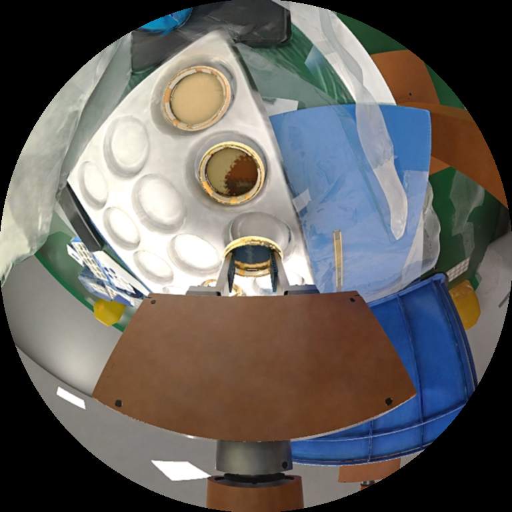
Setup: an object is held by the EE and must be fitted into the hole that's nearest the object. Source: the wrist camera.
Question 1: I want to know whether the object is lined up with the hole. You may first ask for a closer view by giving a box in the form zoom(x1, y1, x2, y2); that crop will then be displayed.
zoom(160, 150, 320, 310)
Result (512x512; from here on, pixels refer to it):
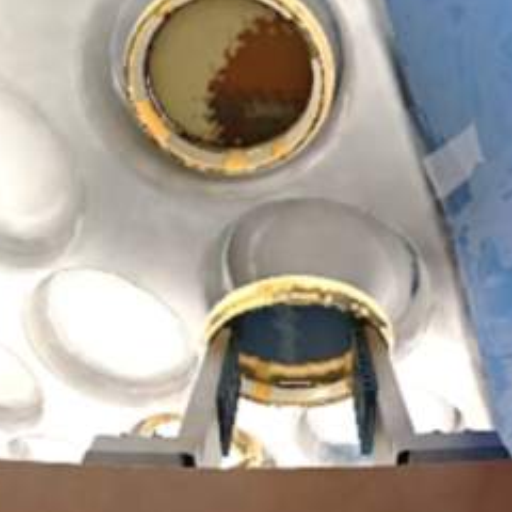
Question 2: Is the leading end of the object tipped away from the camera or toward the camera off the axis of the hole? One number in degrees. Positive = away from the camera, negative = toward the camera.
-9
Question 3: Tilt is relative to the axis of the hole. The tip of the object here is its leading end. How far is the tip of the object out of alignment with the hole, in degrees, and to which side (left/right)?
8 degrees, left
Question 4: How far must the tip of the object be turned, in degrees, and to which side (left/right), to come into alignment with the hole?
8 degrees, right
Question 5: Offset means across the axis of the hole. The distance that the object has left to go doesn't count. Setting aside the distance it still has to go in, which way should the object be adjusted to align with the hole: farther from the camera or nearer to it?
Nearer
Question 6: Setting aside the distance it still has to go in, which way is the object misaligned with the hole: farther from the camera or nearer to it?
Farther
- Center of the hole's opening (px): (315, 301)
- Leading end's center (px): (296, 336)
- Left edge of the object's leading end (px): (204, 332)
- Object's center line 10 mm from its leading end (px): (297, 359)
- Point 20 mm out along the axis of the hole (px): (309, 339)
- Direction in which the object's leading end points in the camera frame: [-0.02, -0.80, 0.60]
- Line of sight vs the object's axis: 53°
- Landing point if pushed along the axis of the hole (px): (301, 312)
